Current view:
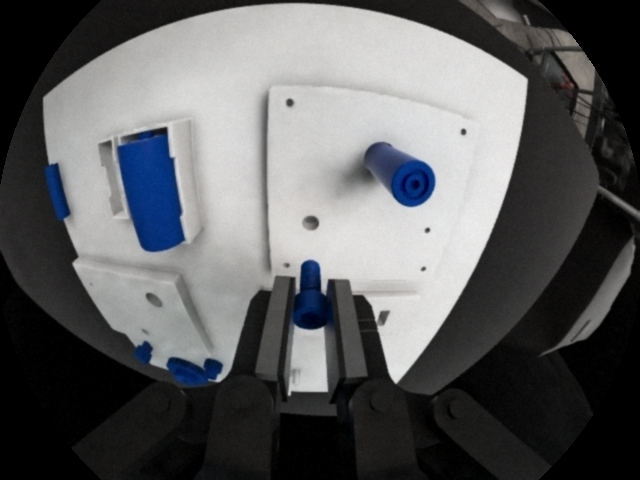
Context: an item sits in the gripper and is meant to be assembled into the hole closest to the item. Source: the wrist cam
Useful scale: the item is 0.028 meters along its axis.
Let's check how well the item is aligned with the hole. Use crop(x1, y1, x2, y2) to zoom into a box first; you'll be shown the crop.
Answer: crop(240, 180, 380, 320)
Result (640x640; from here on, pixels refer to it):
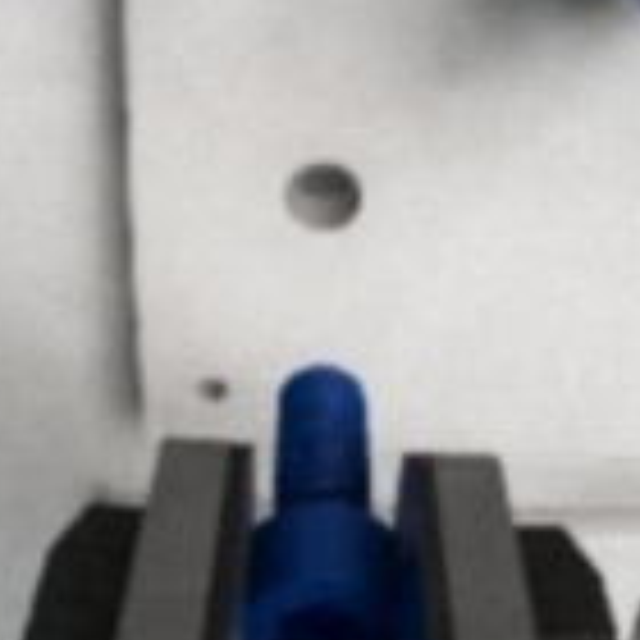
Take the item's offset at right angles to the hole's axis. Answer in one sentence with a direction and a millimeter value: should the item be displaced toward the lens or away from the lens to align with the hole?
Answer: It should be displaced 5.0 mm toward the lens.
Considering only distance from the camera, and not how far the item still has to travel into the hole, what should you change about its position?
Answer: Move it closer to the camera
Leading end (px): (322, 400)
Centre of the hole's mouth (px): (322, 198)
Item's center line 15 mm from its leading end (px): (322, 512)
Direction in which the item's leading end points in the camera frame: [-0.03, -0.52, 0.85]
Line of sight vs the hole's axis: 27°
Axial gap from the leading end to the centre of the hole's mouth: 31.5 mm
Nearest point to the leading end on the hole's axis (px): (319, 357)
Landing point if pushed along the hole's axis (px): (324, 235)
